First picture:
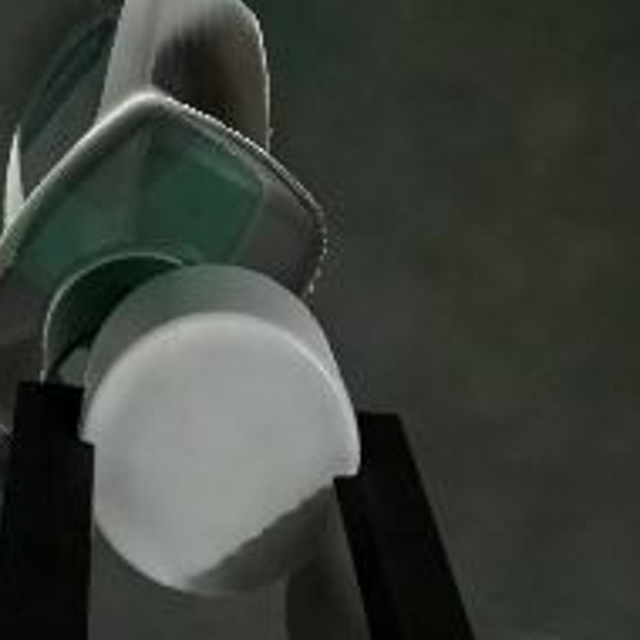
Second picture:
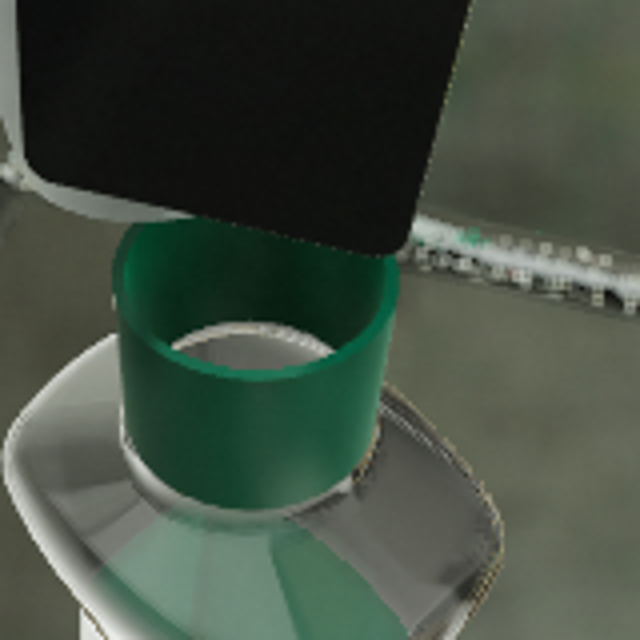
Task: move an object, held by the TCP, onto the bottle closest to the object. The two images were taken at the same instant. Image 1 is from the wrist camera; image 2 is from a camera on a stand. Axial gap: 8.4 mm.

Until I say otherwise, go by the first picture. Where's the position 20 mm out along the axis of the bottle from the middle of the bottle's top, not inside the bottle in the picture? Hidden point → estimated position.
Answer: (141, 524)
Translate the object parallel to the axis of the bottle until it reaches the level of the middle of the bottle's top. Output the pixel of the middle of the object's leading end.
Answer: (206, 350)
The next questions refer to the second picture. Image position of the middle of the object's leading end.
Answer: (179, 108)
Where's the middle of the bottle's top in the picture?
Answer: (256, 269)
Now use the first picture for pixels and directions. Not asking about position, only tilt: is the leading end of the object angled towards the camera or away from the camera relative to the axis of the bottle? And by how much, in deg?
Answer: 10° away
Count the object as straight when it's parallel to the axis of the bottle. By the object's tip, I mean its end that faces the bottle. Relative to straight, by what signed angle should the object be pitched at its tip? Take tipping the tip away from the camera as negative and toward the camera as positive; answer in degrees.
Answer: +10°
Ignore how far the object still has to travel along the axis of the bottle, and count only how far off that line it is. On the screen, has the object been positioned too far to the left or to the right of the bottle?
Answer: It has been positioned too far to the right.
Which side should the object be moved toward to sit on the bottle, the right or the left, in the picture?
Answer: left
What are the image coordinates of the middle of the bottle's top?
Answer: (140, 413)
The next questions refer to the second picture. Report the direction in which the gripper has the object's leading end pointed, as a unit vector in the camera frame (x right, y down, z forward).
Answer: [0.03, 0.56, 0.83]
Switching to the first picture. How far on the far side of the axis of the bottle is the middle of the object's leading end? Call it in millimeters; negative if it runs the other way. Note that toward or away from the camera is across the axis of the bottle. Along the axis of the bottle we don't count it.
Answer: -6.1
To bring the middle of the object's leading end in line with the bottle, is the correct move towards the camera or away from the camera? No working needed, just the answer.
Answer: away
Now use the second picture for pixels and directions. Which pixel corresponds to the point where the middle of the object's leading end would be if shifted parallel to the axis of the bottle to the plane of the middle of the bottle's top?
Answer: (180, 198)
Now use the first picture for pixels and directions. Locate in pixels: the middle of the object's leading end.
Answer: (211, 390)
